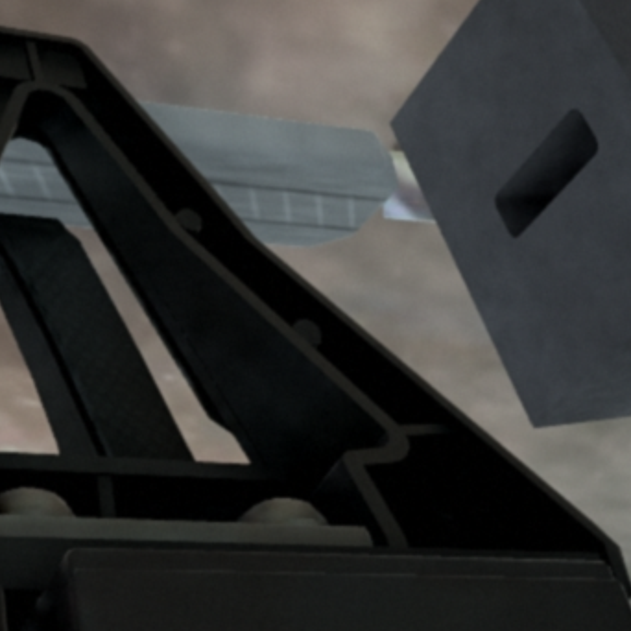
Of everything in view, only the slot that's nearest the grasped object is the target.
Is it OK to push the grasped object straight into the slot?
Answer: No. Swing the grasped object's back end 7° down in the image and 3° toward the camera, pivoting on its leading end. Turn it 5° counterclockwise, as seen from its back end. Move the grasped object 2.0 mm up in the image. Then guide it straight in.
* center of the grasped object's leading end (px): (373, 195)
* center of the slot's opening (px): (543, 175)
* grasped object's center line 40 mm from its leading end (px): (83, 162)
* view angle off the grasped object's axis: 59°
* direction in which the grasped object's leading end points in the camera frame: [0.93, 0.12, 0.34]
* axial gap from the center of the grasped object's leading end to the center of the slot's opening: 28.1 mm
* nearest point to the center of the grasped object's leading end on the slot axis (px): (373, 179)
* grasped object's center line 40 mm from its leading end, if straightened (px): (87, 204)
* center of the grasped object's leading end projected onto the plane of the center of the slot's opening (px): (543, 189)
